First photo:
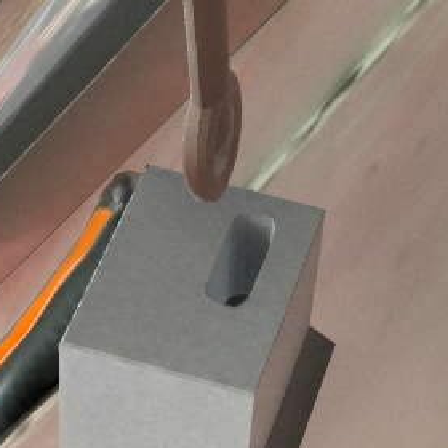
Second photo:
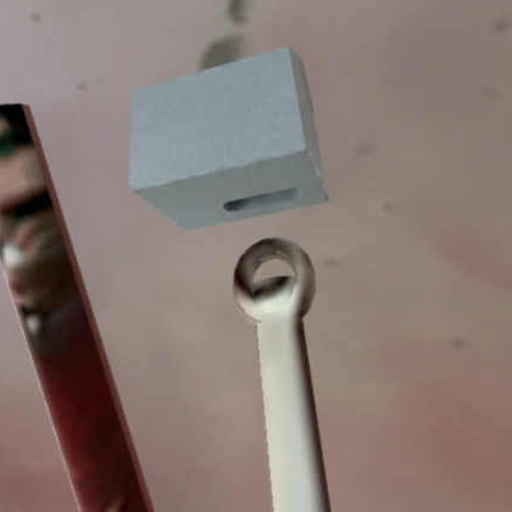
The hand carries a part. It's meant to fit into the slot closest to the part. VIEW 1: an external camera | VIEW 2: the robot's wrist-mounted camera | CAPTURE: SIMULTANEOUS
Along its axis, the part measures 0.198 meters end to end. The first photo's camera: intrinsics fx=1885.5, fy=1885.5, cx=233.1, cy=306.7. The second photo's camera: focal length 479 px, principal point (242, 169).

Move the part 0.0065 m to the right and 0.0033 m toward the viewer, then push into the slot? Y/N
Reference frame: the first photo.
No. Tilt the part's tail end 6° to the right and 3° toward the viewer, pivoting on its leading end. Then make that move, and guide it straight in.
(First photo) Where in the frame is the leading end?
(216, 191)
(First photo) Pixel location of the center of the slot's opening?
(240, 257)
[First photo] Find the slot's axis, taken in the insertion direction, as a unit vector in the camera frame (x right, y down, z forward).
[-0.06, 0.67, 0.74]
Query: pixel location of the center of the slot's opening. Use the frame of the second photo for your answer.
(262, 200)
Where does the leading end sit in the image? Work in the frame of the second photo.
(267, 237)
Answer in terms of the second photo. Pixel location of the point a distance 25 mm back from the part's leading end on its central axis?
(275, 314)
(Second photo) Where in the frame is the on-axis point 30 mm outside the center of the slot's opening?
(272, 284)
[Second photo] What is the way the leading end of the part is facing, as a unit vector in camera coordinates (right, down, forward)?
[-0.07, -0.82, 0.57]
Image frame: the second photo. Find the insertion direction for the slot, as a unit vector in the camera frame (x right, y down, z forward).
[-0.09, -0.88, 0.46]
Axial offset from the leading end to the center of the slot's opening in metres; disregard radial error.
0.0164 m
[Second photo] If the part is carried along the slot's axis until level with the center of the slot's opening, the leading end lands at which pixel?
(261, 191)
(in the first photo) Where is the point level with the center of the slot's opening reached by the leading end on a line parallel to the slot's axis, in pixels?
(212, 244)
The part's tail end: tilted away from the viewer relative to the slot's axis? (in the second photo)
no
